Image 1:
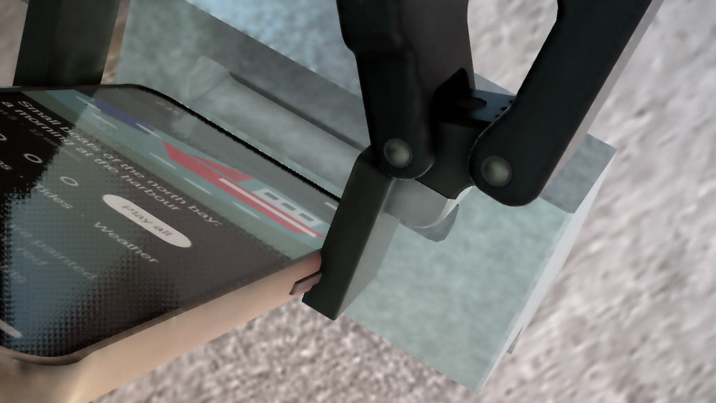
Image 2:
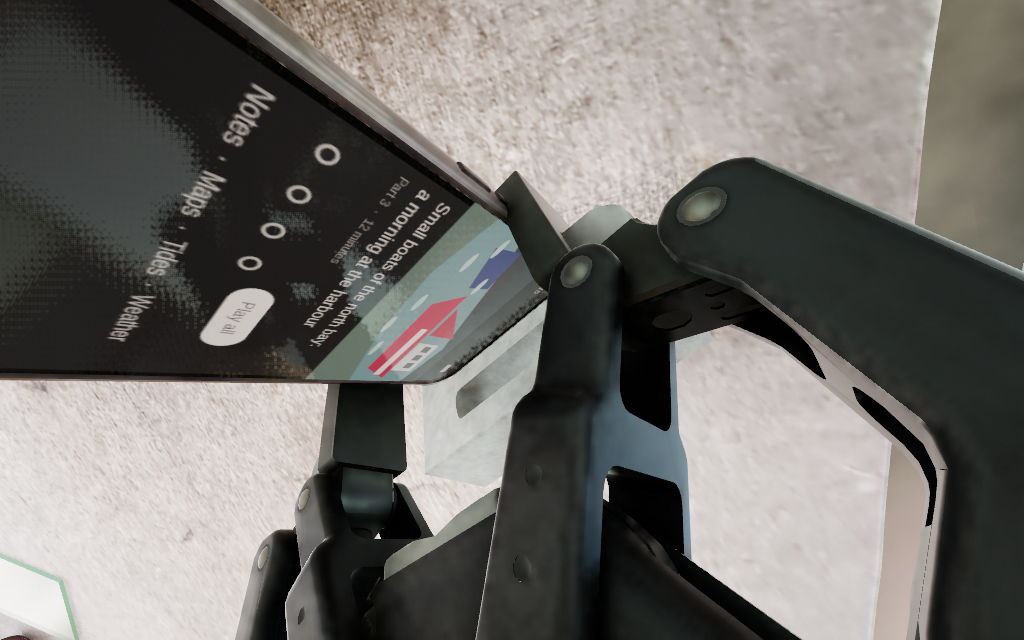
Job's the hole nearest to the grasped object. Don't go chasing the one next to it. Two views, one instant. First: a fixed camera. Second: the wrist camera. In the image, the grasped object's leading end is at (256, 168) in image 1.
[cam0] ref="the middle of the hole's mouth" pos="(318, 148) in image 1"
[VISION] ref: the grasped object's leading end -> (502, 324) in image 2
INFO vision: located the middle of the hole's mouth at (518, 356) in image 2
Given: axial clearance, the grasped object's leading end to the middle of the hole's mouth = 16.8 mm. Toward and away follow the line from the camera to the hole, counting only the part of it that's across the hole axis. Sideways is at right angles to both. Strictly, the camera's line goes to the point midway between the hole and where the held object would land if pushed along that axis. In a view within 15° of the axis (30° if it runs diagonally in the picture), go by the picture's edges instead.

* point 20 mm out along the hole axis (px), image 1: (279, 182)
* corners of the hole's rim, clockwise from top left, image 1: (197, 51), (464, 202), (443, 248), (185, 99)
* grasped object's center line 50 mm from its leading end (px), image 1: (159, 189)
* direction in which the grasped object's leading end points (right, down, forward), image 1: [0.31, -0.11, 0.94]
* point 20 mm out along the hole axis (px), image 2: (483, 337)
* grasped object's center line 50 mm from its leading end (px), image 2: (395, 294)
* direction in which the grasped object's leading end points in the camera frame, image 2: [0.53, 0.16, 0.83]
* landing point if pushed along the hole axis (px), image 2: (530, 341)
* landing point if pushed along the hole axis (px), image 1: (290, 141)
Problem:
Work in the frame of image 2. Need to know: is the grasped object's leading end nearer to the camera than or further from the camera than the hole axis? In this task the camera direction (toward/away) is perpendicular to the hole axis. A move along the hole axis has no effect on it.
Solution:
nearer
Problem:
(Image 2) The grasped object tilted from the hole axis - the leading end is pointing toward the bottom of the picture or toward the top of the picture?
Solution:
up
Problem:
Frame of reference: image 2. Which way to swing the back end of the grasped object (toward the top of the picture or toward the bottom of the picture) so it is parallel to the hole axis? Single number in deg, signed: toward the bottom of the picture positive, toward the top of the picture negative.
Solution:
-10
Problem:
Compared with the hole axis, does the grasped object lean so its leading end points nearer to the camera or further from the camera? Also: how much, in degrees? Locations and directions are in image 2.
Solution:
further, 20°
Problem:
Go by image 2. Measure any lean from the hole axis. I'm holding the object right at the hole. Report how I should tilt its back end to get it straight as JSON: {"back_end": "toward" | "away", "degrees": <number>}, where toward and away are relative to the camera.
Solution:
{"back_end": "away", "degrees": 20}
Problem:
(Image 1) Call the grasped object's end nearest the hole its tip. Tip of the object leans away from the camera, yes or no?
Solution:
Yes
